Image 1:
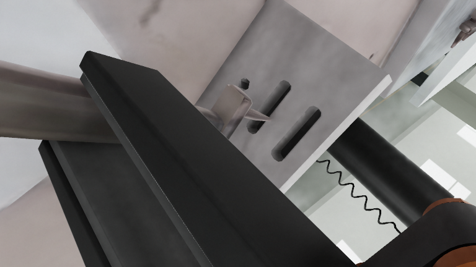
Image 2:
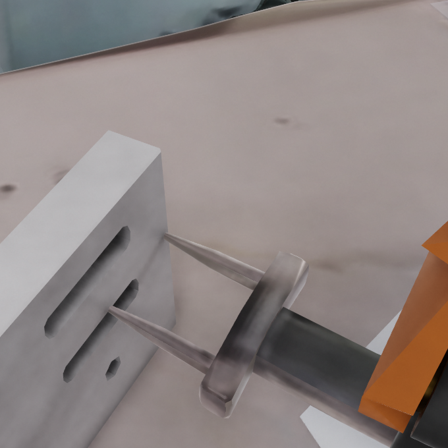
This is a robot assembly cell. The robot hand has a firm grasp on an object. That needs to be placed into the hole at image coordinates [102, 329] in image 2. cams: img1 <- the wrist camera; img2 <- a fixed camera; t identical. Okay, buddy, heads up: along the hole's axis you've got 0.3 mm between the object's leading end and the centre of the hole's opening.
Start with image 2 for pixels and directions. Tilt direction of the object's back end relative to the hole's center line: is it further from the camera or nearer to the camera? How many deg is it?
4° further
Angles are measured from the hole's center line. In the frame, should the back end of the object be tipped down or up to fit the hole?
up
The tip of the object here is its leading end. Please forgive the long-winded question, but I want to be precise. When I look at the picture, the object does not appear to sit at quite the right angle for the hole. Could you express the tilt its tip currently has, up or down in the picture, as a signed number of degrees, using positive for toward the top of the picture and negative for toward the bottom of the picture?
+2°
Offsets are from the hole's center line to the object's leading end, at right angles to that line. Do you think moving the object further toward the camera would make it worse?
No
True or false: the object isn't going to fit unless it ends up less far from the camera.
True
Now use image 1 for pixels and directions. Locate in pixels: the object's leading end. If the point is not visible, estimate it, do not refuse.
(254, 138)
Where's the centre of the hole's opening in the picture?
(268, 108)
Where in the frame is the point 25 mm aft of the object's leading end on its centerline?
(221, 133)
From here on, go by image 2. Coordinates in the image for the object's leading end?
(137, 270)
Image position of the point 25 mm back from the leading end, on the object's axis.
(232, 318)
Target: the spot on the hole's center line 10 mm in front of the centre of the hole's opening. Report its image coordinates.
(138, 347)
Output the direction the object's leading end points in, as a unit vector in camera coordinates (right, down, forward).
[-0.83, -0.44, 0.34]
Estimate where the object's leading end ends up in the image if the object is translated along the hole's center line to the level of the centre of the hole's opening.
(137, 270)
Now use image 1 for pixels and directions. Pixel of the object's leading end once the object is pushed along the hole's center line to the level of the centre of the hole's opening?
(254, 138)
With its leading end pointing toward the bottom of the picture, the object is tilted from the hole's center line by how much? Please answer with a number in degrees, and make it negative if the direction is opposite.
+2
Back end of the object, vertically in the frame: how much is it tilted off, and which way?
2°, up
